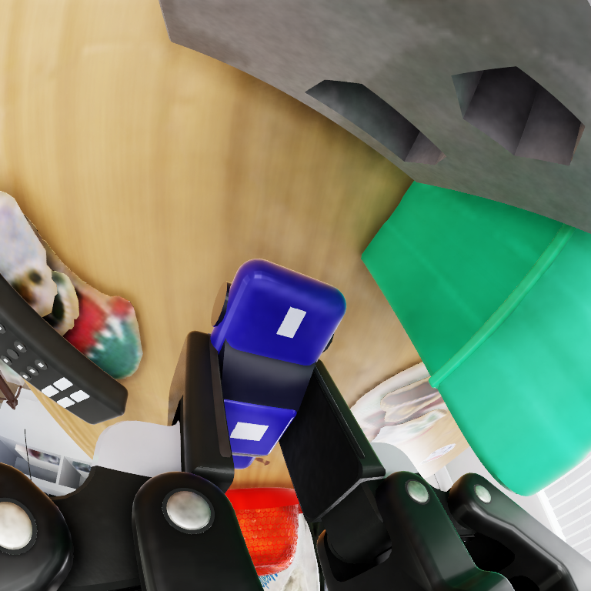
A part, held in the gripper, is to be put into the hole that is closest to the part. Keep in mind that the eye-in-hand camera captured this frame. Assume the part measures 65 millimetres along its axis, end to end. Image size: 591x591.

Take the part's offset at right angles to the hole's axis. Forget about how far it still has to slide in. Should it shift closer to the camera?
Yes
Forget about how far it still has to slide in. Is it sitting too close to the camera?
No
